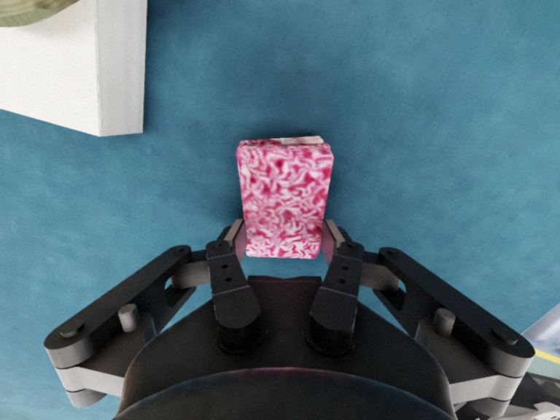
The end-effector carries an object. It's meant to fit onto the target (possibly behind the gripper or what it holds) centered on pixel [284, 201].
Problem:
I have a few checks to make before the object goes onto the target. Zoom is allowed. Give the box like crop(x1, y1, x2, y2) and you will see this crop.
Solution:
crop(170, 90, 410, 330)
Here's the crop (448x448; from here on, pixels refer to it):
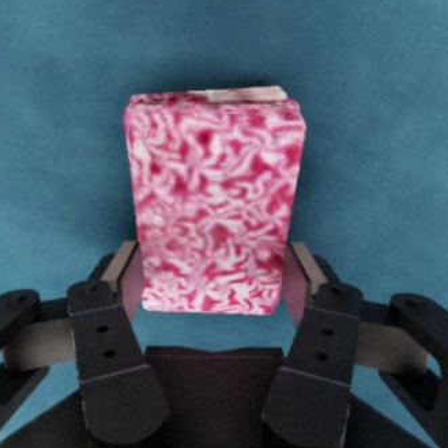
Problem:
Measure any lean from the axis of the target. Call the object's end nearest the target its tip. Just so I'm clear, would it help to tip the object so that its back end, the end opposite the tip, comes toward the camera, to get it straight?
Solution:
Yes
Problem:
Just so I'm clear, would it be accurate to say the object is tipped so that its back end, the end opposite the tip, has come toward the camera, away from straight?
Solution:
No
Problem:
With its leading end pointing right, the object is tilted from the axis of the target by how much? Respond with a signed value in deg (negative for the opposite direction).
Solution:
1.6
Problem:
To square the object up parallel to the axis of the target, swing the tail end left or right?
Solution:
right
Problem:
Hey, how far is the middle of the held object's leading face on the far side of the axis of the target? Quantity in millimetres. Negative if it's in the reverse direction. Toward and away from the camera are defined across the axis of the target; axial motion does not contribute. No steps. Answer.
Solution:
0.4
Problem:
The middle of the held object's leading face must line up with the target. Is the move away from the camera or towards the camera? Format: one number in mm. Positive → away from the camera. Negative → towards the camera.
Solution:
-0.4
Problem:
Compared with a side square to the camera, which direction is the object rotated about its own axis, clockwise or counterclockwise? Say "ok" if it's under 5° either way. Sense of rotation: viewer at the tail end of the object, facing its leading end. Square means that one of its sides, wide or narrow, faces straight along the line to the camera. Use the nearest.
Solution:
ok
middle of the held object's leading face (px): [213, 217]
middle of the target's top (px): [213, 208]
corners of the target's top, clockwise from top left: [129, 98], [291, 93], [280, 296], [151, 300]
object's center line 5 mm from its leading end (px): [213, 223]
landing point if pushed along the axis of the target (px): [213, 209]
